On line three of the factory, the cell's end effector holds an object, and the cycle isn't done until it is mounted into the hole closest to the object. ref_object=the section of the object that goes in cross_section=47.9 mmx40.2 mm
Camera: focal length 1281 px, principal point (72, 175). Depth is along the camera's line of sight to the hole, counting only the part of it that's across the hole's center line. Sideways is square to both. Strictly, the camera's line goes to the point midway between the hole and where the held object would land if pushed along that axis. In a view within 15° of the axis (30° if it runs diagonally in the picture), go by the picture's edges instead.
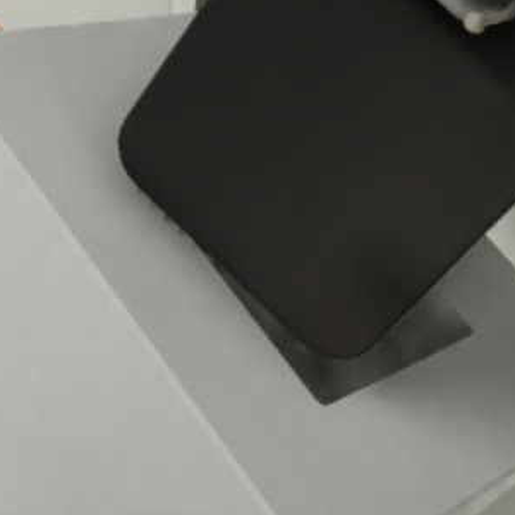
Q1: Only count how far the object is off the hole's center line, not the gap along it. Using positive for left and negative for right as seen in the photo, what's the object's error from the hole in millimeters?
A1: +5.1 mm
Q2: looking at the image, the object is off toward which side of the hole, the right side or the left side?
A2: the left side
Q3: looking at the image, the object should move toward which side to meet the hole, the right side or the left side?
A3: the right side
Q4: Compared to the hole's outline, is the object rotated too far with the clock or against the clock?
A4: against
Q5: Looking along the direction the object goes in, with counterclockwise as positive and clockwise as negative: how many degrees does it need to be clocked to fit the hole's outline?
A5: -14°
